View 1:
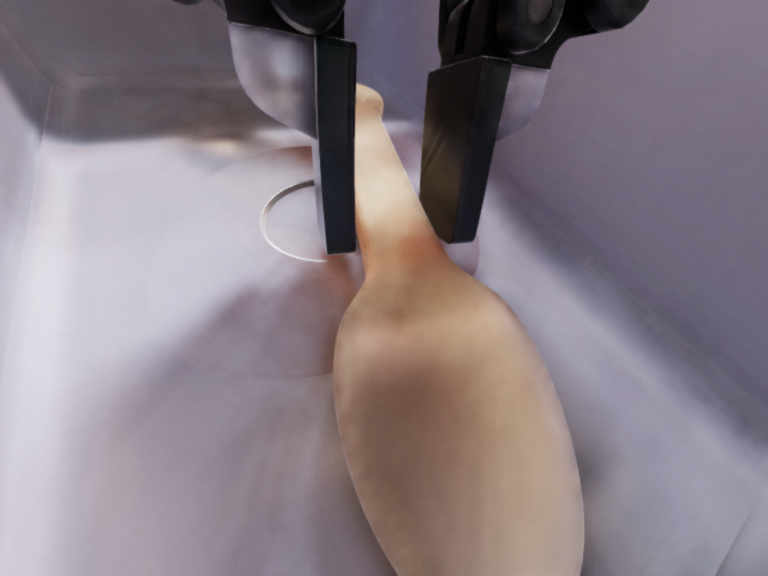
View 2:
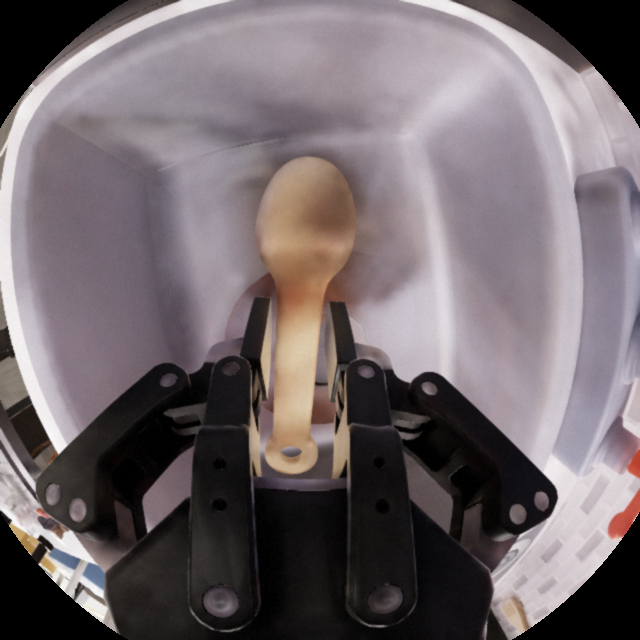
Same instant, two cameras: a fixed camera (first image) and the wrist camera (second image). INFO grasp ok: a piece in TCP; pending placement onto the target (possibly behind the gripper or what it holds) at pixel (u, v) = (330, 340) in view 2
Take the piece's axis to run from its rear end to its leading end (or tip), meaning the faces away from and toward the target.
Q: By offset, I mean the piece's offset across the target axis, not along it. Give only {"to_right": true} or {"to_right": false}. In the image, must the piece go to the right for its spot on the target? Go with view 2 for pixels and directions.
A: {"to_right": true}
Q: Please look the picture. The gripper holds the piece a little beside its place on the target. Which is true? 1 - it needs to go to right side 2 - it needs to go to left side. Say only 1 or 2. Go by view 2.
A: 1
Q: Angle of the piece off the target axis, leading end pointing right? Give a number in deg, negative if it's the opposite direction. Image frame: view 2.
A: 0
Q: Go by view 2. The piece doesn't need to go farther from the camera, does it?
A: Yes, it does.
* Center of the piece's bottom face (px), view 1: (392, 226)
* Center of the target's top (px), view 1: (328, 225)
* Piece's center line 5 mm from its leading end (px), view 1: (395, 213)
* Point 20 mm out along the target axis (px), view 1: (327, 161)
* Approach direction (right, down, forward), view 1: [-0.16, 0.57, 0.81]
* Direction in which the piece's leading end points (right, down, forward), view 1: [-0.15, 0.56, 0.81]
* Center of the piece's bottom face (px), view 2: (292, 330)
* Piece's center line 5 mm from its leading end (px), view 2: (292, 332)
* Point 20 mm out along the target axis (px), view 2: (337, 353)
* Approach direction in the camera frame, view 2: [-0.10, -0.20, 0.98]
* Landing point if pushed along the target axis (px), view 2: (292, 328)
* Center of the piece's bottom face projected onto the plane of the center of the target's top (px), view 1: (390, 232)
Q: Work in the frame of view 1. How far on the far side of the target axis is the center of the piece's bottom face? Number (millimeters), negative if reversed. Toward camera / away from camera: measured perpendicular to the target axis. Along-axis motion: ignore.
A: 1
